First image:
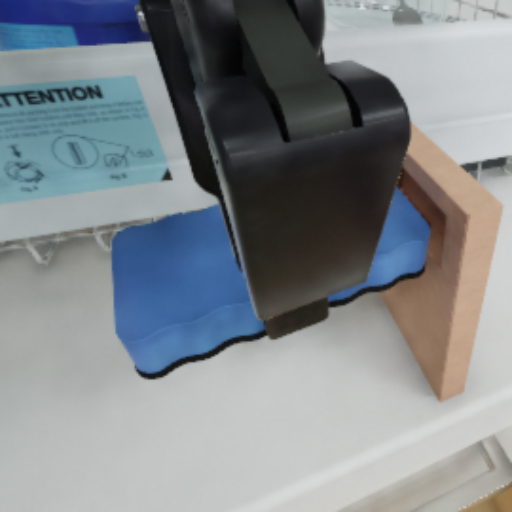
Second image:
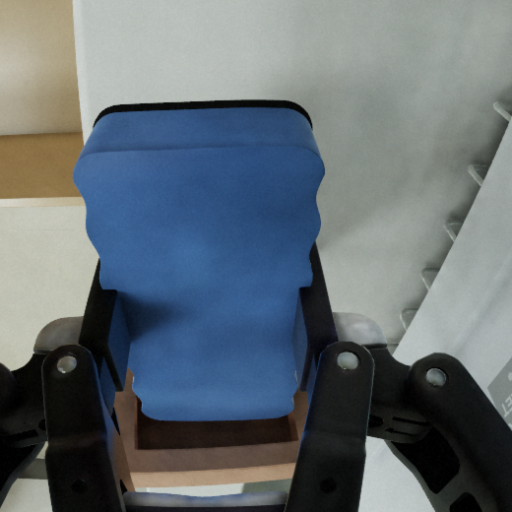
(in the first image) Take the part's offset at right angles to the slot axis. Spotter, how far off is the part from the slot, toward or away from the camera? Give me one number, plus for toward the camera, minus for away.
-6 mm

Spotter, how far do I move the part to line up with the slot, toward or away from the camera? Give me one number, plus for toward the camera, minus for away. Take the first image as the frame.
+6 mm

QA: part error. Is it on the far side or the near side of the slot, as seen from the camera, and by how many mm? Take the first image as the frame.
Far side, 6 mm

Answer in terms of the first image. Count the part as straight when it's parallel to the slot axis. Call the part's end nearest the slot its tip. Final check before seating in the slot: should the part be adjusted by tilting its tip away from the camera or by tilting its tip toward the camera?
It should be adjusted by tilting its tip 3.4° toward the camera.

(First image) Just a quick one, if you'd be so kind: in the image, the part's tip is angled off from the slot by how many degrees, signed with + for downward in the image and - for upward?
-3.0°

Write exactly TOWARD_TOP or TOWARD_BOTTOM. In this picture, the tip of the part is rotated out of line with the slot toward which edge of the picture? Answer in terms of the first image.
TOWARD_TOP

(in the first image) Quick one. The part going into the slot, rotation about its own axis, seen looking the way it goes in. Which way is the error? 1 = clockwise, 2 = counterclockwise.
1

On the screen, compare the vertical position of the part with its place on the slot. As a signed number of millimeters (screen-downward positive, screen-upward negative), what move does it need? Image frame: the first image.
-4 mm

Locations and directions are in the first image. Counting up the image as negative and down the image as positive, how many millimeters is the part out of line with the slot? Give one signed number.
+4 mm
